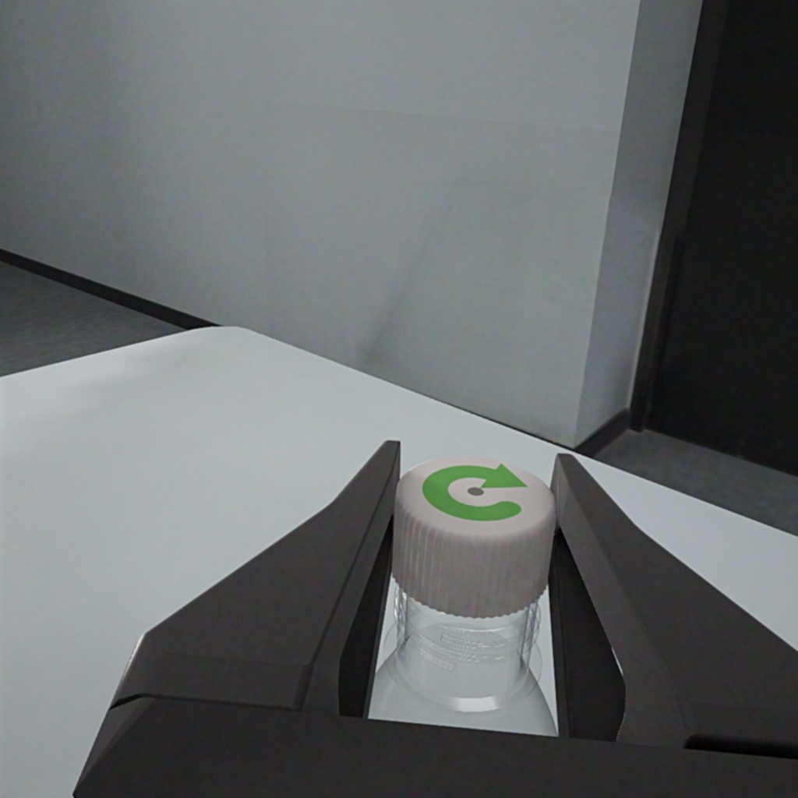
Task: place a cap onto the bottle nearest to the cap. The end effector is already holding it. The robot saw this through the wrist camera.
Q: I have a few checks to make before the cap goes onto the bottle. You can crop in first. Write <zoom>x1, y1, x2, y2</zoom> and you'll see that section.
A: <zoom>330, 450, 570, 690</zoom>
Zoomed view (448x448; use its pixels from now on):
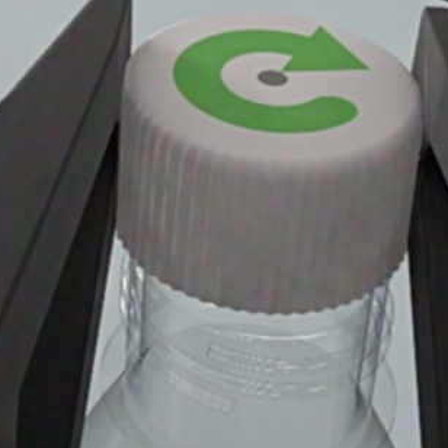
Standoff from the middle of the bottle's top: 3.8 mm
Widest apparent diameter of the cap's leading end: 300 px
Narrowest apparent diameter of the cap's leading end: 178 px
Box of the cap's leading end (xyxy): [111, 134, 408, 314]
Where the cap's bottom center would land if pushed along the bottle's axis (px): (256, 245)
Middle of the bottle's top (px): (259, 254)
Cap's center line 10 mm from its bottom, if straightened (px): (266, 136)
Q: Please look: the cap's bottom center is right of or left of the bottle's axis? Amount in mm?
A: 0.4 mm left
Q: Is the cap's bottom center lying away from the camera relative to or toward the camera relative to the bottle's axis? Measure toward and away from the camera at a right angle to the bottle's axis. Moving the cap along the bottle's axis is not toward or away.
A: Away
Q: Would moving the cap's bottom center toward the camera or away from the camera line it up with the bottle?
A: Toward
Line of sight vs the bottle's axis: 53 degrees
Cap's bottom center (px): (258, 216)
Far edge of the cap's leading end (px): (266, 135)
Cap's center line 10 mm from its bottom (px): (267, 136)
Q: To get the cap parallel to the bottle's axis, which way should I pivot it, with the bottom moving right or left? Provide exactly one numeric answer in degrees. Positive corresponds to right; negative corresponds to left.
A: 0
